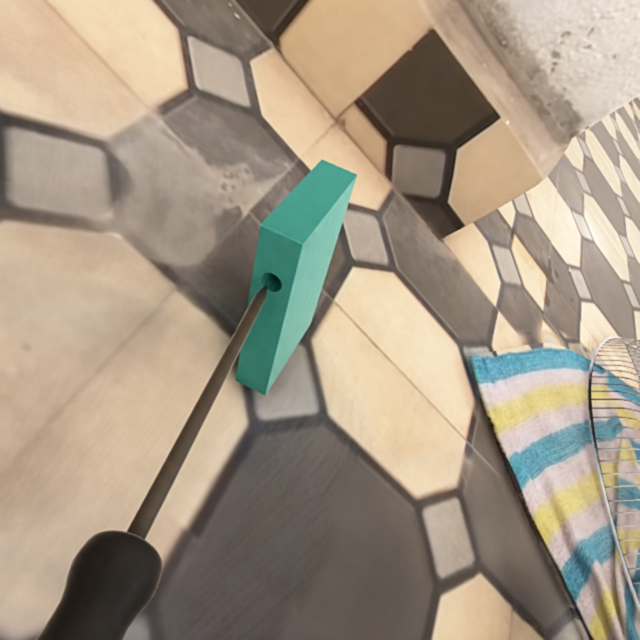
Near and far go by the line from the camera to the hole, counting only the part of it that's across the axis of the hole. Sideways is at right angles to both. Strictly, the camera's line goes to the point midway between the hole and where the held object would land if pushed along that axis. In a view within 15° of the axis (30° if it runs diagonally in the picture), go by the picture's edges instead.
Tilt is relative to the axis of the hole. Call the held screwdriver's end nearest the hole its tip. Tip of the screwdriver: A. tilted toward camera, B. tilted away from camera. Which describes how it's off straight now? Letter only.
B
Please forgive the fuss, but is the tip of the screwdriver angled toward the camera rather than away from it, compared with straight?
No
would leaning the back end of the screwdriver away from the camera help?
yes
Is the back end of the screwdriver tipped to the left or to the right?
right
